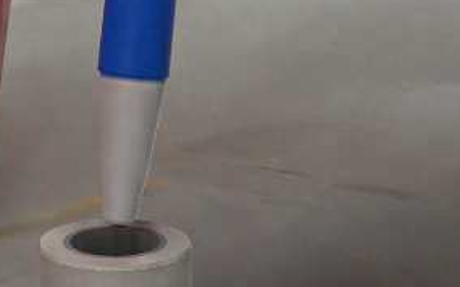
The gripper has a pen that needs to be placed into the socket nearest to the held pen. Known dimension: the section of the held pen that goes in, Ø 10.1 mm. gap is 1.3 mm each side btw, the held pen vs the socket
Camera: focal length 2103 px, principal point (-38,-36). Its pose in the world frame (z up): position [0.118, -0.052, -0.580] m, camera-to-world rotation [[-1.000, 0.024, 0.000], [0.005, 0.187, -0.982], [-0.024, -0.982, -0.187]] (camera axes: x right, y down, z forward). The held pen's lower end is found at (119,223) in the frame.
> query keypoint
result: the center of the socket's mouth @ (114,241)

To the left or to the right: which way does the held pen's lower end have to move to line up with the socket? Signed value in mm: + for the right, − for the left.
-0.7
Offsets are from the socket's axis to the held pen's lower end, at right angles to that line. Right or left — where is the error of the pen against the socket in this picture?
Right
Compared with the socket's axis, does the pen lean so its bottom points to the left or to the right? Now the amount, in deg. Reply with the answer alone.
Left, 6°
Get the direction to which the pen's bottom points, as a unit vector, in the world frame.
[0.12, 0.17, -0.98]
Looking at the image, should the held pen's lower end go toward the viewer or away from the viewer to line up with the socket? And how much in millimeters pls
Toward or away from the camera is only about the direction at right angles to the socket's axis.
Away, 1.9 mm
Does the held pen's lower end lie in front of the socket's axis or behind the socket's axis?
In front
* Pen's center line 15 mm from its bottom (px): (129,117)
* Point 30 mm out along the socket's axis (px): (112,35)
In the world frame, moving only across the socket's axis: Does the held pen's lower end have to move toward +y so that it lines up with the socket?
No
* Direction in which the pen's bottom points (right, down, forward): [-0.10, 1.00, 0.01]
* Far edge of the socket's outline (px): (114,227)
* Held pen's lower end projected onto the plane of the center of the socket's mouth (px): (119,245)
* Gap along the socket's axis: 3.3 mm
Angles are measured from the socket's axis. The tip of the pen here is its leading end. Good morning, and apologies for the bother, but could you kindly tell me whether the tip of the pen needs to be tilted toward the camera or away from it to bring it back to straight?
Away
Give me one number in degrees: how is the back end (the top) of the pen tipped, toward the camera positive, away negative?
-10°
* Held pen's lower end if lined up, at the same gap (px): (114,219)
